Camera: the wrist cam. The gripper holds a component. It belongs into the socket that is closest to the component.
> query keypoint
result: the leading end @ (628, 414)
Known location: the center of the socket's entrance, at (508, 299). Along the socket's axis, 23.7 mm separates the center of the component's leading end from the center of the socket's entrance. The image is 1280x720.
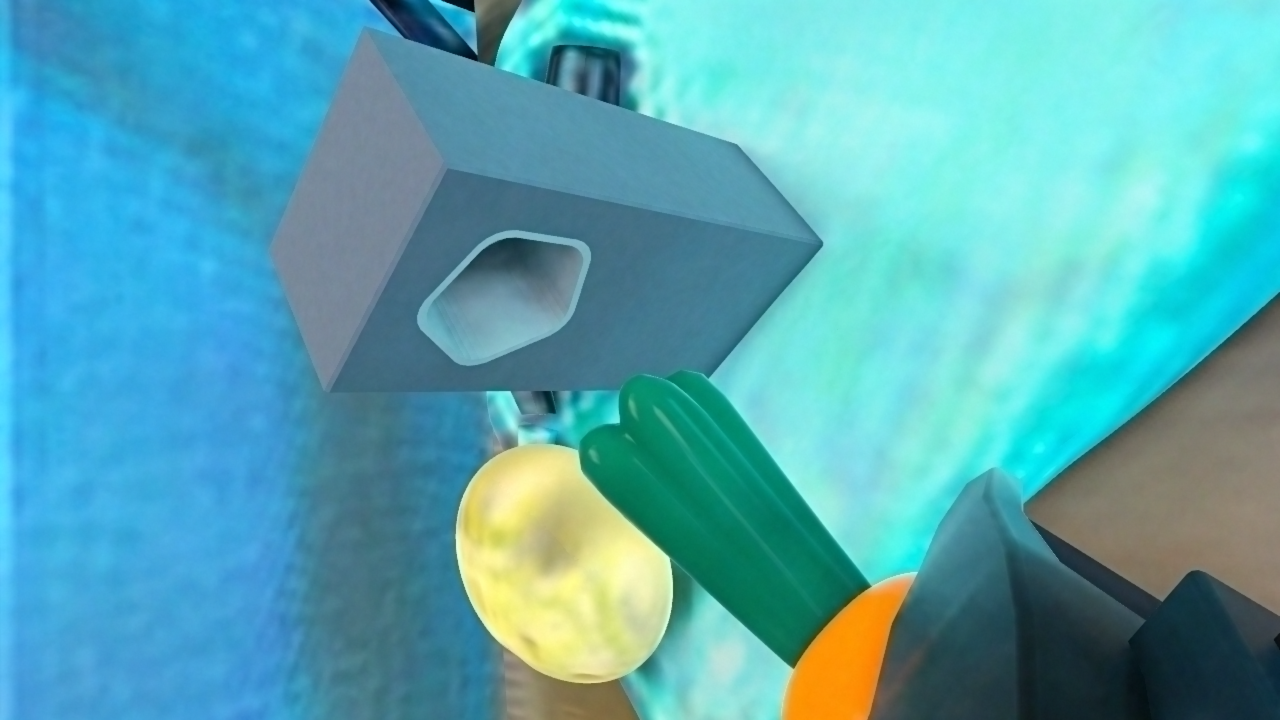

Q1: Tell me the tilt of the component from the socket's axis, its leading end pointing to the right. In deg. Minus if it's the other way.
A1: -12
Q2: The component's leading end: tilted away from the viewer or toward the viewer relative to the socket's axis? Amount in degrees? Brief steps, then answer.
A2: If it were straight, the component would be seen about 63° from end-on
It's seen about 62° from end-on
Its tail end leans 63 - 62 = 1° toward the viewer, so its leading end points away from the viewer
Answer: away, 1°
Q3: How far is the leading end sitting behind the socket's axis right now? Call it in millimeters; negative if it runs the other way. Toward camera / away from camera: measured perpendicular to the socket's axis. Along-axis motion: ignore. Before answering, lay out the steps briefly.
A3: Leading end at (628, 414), socket at (508, 299)
Gap along the axis ≈ 23.7 mm
Pushed straight in, it lands at (538, 268)
Its miss has a component of 12.4 px toward the viewer
Scale that way ≈ 4.94 px/mm
Offset = 12.4 / 4.94 = 2.5 mm
Answer: -2.5
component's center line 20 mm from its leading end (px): (755, 542)
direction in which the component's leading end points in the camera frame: [-0.63, -0.60, 0.49]
